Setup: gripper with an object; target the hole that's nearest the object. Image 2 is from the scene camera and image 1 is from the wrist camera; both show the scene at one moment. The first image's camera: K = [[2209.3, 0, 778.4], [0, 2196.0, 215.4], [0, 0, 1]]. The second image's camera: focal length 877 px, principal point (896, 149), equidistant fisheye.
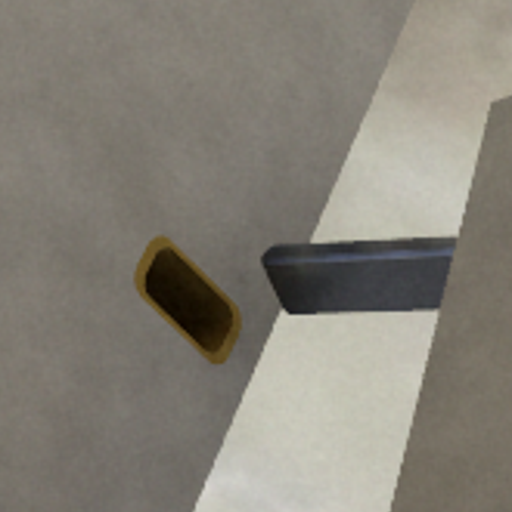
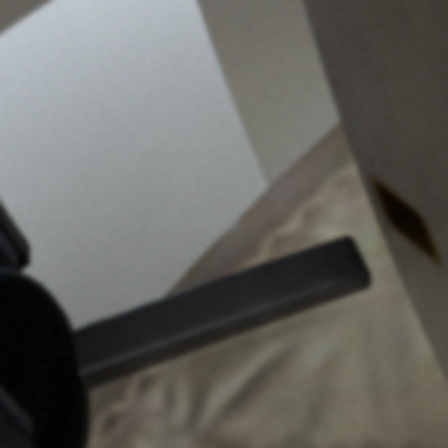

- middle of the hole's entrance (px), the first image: (189, 300)
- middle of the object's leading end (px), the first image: (276, 280)
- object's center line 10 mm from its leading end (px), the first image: (375, 276)
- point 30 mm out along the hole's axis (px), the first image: (483, 182)
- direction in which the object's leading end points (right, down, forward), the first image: [-0.88, 0.05, 0.47]
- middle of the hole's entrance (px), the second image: (404, 219)
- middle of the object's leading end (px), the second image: (363, 259)
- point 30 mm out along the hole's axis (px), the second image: (143, 409)
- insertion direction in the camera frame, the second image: [0.53, -0.48, 0.70]
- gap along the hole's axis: 4.3 mm
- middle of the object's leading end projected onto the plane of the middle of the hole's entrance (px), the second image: (397, 236)
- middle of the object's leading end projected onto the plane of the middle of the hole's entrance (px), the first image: (238, 295)

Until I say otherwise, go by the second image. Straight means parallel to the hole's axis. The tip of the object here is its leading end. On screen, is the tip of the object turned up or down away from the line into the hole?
down

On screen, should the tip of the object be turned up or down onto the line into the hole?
up

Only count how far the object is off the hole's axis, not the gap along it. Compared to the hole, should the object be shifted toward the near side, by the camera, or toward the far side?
Toward the near side, 5.6 mm.

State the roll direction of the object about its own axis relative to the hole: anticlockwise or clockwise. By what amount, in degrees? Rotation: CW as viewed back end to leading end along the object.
13° clockwise

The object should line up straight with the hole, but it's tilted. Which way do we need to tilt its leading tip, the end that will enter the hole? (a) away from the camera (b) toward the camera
a

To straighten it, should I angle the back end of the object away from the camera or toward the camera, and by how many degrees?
Toward the camera, 2 degrees

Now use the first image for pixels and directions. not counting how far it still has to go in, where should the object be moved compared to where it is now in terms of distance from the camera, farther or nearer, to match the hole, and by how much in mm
nearer, 5.6 mm

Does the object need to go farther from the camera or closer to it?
Closer to the camera, by 5.6 mm.

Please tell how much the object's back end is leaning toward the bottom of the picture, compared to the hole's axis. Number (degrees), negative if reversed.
15

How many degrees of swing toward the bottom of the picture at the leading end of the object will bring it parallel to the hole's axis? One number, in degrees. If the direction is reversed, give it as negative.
15
